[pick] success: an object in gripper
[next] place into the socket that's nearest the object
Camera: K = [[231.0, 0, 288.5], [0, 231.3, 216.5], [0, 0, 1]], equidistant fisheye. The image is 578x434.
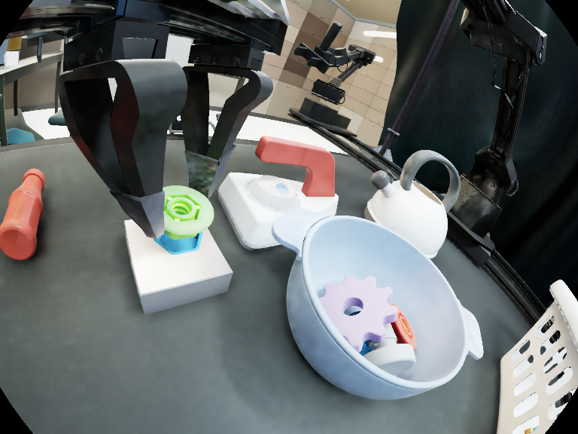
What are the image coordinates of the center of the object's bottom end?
(178, 222)

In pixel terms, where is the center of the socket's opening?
(178, 235)

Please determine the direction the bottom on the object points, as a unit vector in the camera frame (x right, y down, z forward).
[-0.46, 0.69, 0.56]

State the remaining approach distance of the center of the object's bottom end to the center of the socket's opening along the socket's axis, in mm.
12.8 mm

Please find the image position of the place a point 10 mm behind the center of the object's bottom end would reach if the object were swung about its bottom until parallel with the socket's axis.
(179, 208)

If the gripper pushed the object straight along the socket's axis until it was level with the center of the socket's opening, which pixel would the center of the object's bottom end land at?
(177, 238)

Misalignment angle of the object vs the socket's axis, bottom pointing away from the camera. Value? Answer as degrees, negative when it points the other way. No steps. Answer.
6

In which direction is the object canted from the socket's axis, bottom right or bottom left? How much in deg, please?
4° left

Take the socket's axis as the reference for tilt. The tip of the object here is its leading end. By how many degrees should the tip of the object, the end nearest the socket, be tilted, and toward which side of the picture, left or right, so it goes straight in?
4° to the right

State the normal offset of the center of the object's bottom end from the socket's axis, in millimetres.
2.6
